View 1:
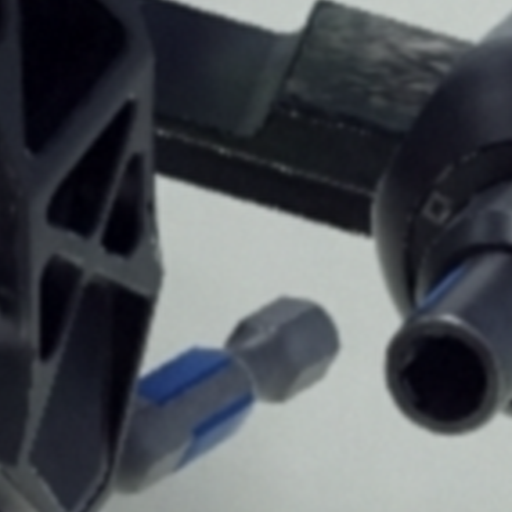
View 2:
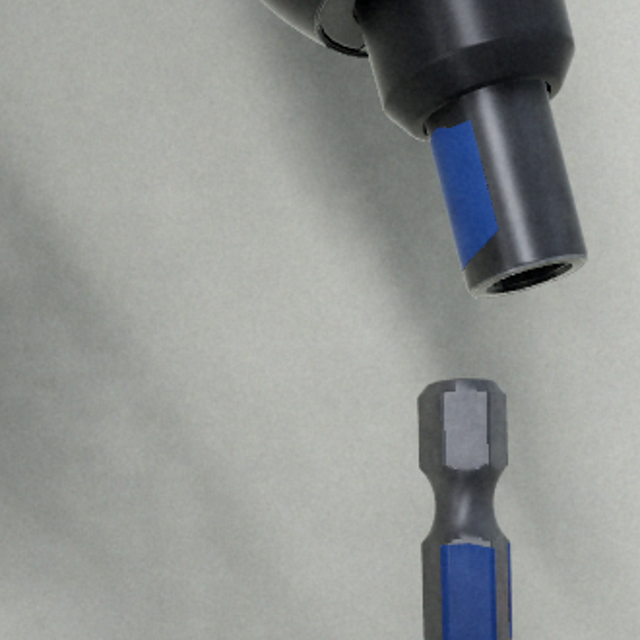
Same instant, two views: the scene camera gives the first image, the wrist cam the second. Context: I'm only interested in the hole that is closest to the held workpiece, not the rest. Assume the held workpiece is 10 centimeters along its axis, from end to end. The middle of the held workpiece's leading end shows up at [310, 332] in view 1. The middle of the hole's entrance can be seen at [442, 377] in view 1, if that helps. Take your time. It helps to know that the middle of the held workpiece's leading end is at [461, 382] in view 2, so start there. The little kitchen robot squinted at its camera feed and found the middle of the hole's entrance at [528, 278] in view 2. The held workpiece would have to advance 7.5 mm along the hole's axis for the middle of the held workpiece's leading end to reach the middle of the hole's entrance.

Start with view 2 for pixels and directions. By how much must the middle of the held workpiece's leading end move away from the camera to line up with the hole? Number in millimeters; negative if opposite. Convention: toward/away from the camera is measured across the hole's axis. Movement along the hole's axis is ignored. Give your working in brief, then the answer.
View 2: leading end at [461, 382], hole at [528, 278]
View 1: leading end at [310, 332], hole at [442, 377]
Let g be the gap along the axis, d the offset away from view 2's camera, and s the offset to the right in view 2
s ≈ -7.3 mm
In view 2 it looks 6.2 mm out along the axis: 0.98 g + 0.18 d + 0.01 s = 6.2
In view 1 it looks -9.8 mm across the axis (right is positive): 0.74 d + 0.67 s = -9.8
Solving: g = 7.6 mm, d = -6.6 mm
Answer: 6.6
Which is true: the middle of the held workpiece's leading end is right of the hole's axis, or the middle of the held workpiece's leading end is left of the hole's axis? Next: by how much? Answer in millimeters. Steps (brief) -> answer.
Leading end at [461, 382], hole at [528, 278]
Gap along the axis ≈ 7.5 mm
Pushed straight in, it lands at [437, 289]
Its miss has a component of 91.1 px left
Scale that way ≈ 12.47 px/mm
Offset = 91.1 / 12.47 = 7.3 mm
Answer: Left, 7.3 mm
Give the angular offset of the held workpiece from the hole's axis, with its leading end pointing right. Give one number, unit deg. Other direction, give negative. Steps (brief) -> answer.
Leading end at [461, 382]
10 mm back along its center line: [464, 508]
If it were straight, that would be at [492, 504]
The difference has a component of 28.3 px left
At about 12.57 px/mm, that's 28.3 / 12.57 = 2.3 mm
Its rear end leans asin(2.3 / 10) = 13° that way, so its leading end points right
Answer: 13
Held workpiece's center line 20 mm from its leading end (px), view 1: [158, 424]
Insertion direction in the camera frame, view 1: [0.28, -0.37, 0.89]
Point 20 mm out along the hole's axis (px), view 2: [587, 510]
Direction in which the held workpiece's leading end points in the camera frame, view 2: [-0.03, -1.00, -0.08]
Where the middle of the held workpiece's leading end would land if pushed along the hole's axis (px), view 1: [344, 299]
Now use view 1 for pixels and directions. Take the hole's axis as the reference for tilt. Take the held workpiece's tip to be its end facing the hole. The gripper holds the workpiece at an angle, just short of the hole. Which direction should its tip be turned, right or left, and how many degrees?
Left, 13 degrees
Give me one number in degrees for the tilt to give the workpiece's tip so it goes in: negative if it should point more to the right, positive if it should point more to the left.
+13°
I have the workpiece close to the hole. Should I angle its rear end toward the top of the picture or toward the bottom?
Top
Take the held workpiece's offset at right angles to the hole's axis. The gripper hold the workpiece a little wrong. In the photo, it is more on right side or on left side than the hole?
Left side
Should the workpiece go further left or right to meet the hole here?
right
